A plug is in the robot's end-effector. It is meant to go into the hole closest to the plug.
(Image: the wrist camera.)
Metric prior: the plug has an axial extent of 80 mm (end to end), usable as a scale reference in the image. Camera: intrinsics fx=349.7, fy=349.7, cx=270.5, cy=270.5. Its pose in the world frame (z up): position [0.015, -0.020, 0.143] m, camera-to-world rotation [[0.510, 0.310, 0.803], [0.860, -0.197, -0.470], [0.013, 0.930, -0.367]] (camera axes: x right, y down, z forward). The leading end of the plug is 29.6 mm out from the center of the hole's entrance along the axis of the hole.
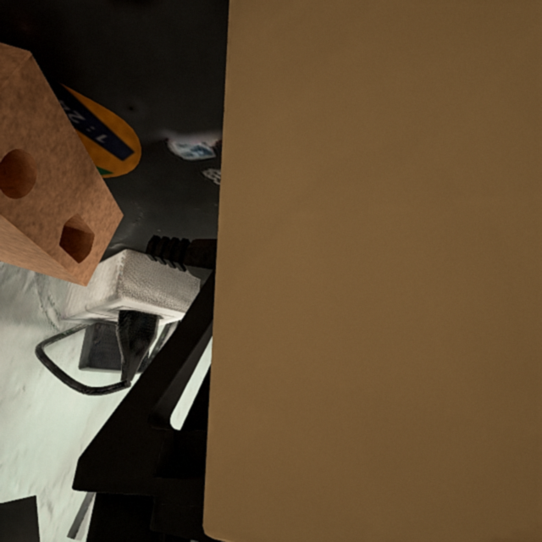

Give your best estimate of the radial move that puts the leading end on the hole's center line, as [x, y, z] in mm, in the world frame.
[-2.3, -0.6, 6.2]
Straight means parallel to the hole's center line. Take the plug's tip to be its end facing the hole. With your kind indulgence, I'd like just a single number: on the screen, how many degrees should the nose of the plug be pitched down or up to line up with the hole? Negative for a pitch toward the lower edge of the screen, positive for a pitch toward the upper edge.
+3°
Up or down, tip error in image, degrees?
Down 3°
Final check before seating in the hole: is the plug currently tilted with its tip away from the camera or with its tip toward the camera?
It is tilted with its tip 10° away from the camera.
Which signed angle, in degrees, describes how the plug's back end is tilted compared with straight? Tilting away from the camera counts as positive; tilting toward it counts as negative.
-10°
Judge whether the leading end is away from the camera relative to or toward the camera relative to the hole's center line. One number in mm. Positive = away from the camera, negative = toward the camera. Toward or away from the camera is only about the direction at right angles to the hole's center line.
3.6
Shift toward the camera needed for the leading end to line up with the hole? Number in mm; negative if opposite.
3.6
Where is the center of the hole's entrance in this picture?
[78, 239]
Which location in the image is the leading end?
[152, 247]
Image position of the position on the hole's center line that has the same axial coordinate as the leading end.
[145, 259]
